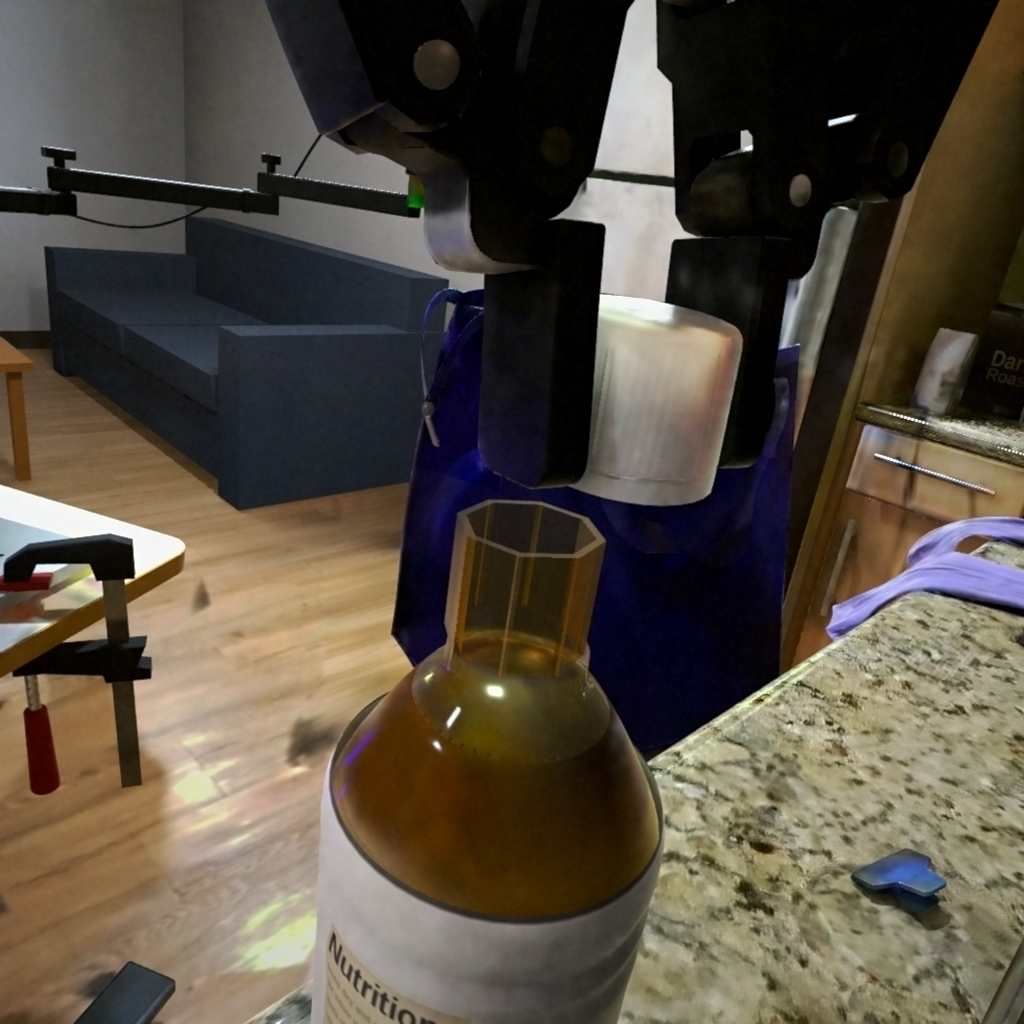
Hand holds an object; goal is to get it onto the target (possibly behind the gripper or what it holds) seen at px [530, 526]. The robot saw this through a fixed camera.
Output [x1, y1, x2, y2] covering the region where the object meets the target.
[320, 140, 770, 590]
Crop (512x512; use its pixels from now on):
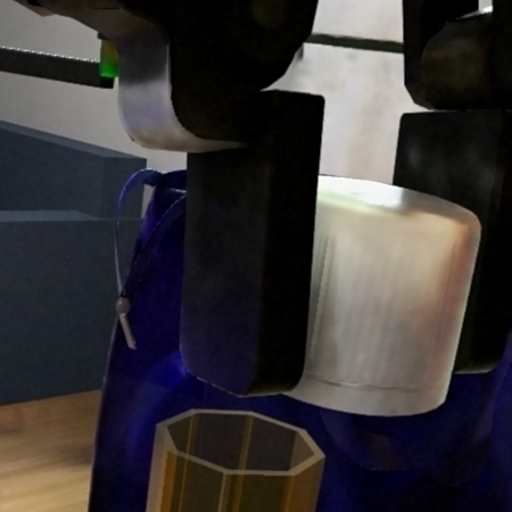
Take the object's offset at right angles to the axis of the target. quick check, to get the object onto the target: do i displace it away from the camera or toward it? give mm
toward the camera, 4 mm
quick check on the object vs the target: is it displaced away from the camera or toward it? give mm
away from the camera, 4 mm
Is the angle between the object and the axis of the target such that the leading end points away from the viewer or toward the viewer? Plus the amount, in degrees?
Away, 3°
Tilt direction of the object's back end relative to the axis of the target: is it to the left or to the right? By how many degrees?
Right, 1°
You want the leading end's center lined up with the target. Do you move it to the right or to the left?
Left
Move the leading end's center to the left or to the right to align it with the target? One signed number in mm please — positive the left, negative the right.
13
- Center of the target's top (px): x=239, y=439
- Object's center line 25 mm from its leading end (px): x=377, y=198
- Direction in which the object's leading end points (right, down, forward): [-0.14, 0.90, 0.41]
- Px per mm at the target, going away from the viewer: 2.6
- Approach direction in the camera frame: [-0.13, 0.92, 0.36]
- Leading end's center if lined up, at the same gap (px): x=251, y=363
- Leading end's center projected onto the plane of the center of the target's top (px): x=327, y=445
